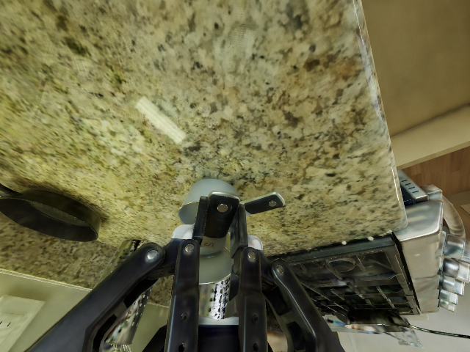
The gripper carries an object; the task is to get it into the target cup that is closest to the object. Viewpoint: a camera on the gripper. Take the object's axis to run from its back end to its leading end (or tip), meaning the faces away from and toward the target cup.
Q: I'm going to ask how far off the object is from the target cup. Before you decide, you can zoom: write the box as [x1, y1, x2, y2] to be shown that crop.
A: [130, 180, 270, 320]
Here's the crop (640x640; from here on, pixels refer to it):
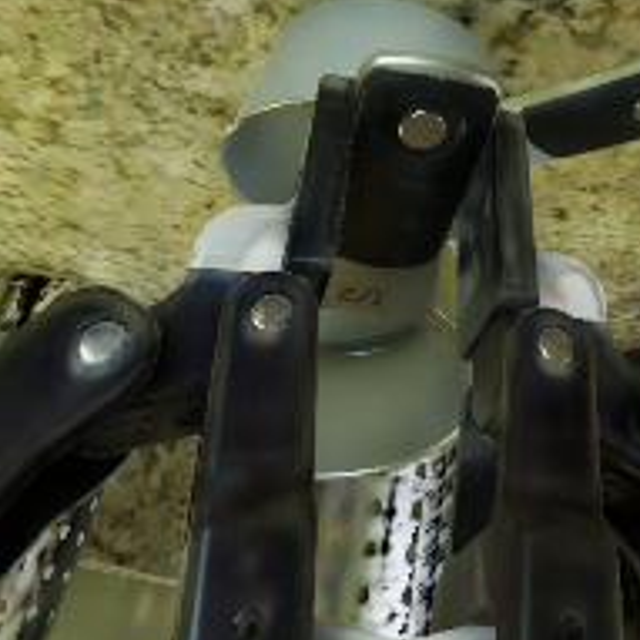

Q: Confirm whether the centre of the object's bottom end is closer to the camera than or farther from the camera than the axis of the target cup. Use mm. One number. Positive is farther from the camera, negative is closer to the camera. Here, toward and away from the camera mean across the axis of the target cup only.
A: 0.8

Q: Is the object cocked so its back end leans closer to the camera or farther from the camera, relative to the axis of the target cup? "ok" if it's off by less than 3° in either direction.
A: closer

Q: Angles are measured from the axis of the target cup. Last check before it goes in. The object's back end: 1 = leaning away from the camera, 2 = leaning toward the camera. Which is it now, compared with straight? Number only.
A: 2

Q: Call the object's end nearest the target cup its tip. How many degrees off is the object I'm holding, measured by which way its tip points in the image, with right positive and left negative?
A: -5.8°

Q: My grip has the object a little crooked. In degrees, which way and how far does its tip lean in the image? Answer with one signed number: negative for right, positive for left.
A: 5.8°
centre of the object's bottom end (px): (340, 277)
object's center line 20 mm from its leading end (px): (333, 345)
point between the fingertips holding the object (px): (413, 123)
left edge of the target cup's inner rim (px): (221, 159)
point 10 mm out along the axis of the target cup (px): (353, 216)
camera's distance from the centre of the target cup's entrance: 23.0 cm
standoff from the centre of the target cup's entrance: 28.1 mm
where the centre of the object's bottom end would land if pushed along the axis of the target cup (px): (360, 187)
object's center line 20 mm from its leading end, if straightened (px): (323, 354)
